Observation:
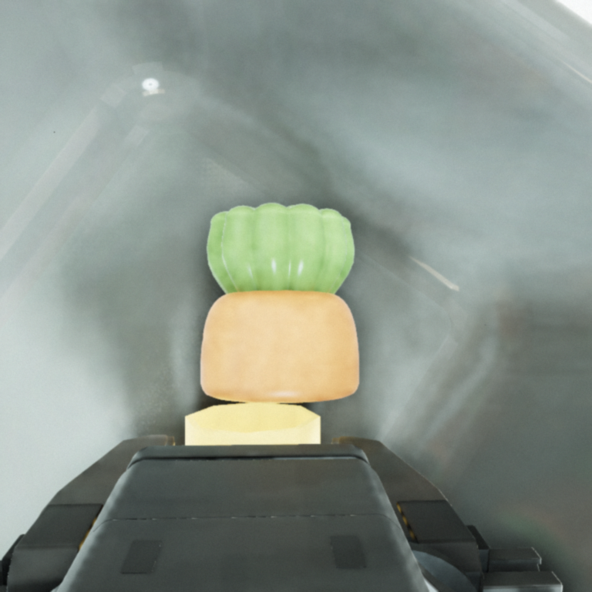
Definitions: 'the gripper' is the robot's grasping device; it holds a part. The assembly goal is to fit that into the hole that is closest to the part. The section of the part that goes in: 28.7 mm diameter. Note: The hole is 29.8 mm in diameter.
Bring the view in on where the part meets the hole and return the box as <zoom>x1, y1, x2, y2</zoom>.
<zoom>140, 270, 450, 580</zoom>
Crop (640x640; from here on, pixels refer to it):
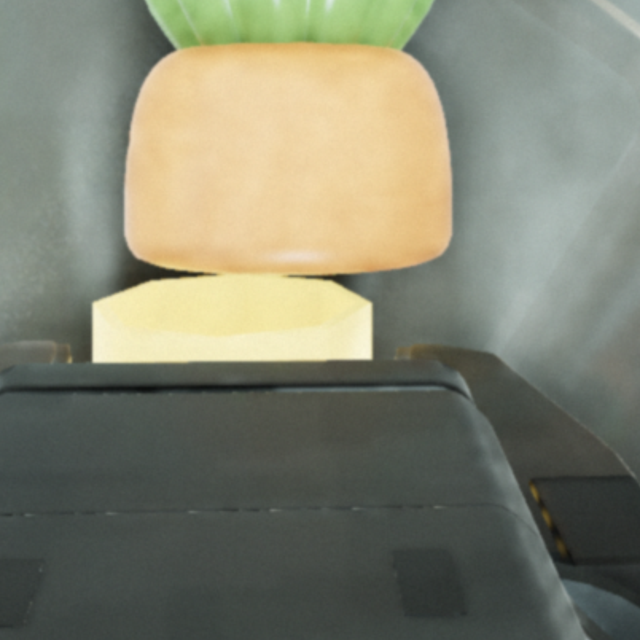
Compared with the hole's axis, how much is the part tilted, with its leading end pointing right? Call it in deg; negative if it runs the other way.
-1
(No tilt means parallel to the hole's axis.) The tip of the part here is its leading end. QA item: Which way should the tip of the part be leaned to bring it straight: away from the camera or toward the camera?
The tip should be leaned 5° away from the camera.
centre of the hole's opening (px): (288, 256)
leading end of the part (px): (231, 301)
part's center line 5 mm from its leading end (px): (232, 346)
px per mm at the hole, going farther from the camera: 1.0
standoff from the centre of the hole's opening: 5 mm
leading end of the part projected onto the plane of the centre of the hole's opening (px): (231, 257)
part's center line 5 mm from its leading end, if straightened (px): (231, 347)
